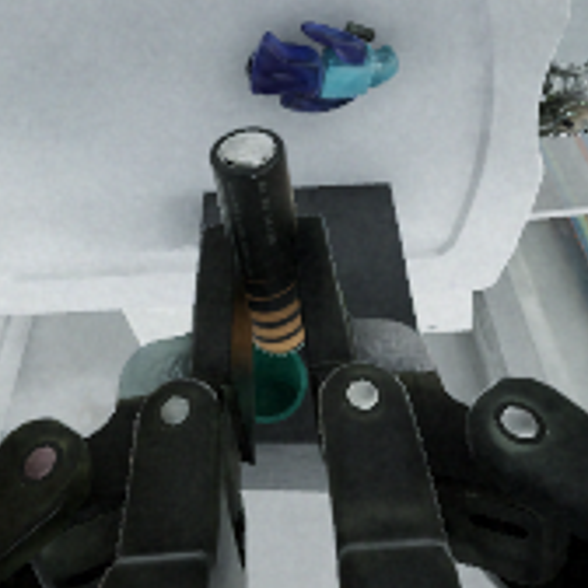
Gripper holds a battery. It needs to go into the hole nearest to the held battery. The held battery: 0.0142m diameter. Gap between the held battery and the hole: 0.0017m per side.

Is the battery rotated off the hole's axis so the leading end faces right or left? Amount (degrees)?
Right, 1°
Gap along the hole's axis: 29 mm
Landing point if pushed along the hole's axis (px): (292, 393)
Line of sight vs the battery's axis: 37°
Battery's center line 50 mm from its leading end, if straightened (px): (255, 179)
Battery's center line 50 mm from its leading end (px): (246, 151)
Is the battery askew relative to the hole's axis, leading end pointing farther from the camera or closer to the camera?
Closer
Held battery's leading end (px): (281, 330)
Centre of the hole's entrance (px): (265, 379)
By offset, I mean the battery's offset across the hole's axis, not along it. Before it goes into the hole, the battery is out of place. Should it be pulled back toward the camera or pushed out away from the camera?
Pushed out
